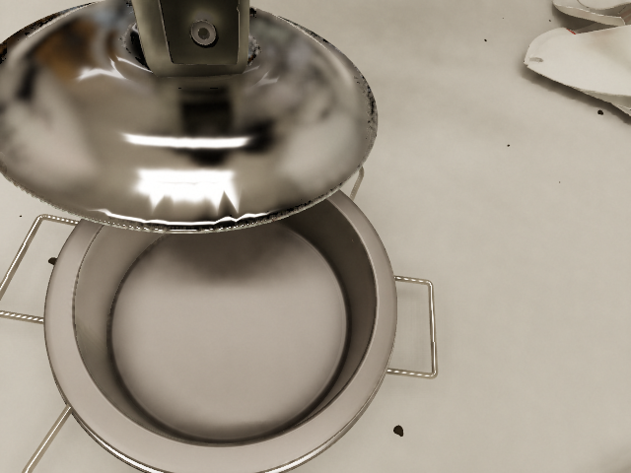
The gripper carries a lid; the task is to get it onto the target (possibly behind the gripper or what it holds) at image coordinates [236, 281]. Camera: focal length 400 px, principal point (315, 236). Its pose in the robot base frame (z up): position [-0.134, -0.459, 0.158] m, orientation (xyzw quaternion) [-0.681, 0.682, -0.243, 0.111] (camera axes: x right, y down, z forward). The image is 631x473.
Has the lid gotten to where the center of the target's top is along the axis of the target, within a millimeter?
No
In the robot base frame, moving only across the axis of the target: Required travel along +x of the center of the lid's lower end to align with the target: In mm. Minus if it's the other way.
-40
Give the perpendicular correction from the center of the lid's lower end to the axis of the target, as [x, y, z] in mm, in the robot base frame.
[-39.9, -12.3, 0.0]
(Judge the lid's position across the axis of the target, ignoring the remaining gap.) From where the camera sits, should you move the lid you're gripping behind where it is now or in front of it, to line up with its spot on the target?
In front
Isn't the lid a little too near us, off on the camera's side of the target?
No
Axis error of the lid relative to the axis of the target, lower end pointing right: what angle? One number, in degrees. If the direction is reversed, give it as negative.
-1
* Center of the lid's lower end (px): (196, 85)
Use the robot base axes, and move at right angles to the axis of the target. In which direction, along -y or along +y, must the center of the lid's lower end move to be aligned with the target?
-y
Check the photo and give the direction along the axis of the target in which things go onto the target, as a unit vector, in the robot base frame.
[0.00, 0.00, -1.00]
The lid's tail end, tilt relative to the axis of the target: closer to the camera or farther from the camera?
Farther
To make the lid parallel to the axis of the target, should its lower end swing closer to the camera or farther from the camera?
Farther
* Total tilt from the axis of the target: 8°
